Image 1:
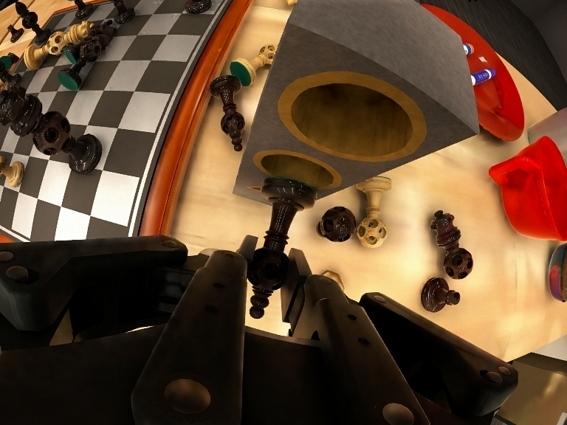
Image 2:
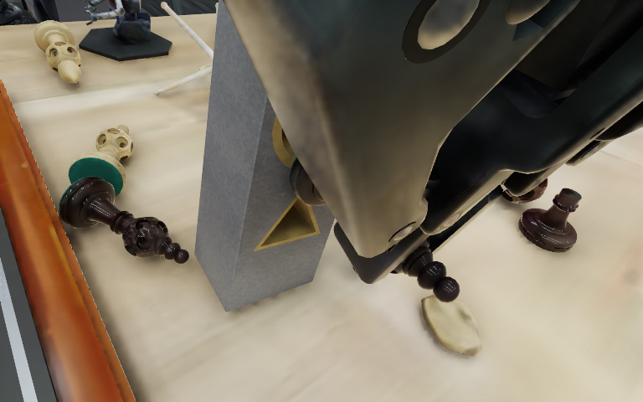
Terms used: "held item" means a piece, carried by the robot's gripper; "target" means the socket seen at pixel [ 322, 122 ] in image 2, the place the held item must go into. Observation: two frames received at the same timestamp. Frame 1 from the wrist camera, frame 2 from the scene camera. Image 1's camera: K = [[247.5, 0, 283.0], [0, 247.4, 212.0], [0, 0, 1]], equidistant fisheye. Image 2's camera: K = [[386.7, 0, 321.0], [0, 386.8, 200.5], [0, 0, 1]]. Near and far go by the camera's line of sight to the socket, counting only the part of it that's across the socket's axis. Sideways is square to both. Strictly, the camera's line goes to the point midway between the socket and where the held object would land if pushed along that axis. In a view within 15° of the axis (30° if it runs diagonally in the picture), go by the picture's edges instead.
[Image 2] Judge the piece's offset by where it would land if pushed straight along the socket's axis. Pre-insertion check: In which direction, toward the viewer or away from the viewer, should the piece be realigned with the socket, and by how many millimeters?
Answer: Toward the viewer, 12.4 mm
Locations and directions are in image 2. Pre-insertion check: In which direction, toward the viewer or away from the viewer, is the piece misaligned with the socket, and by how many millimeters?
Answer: Away from the viewer, 12.4 mm
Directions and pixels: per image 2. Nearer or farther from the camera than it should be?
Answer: farther
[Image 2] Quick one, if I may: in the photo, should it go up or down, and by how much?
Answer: Up, 12.0 mm
